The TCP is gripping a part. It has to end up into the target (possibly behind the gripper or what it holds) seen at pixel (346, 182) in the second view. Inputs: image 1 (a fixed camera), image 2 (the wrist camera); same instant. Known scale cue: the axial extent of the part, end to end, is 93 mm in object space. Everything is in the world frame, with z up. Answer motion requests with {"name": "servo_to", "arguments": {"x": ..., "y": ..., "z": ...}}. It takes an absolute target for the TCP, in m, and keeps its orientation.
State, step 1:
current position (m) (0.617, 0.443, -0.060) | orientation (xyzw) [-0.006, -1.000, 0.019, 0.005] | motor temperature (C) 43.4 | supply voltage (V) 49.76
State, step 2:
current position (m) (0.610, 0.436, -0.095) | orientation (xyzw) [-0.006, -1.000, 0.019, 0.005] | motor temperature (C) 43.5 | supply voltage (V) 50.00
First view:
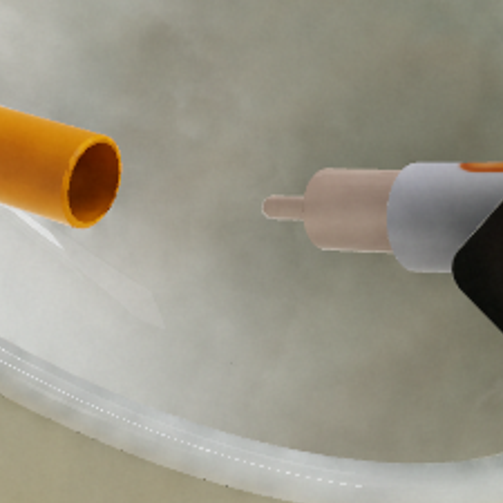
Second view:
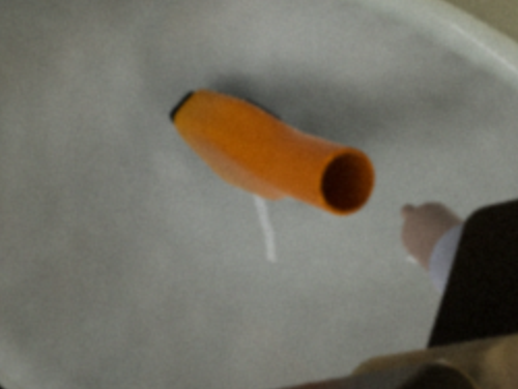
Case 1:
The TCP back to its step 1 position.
{"name": "servo_to", "arguments": {"x": 0.617, "y": 0.443, "z": -0.060}}
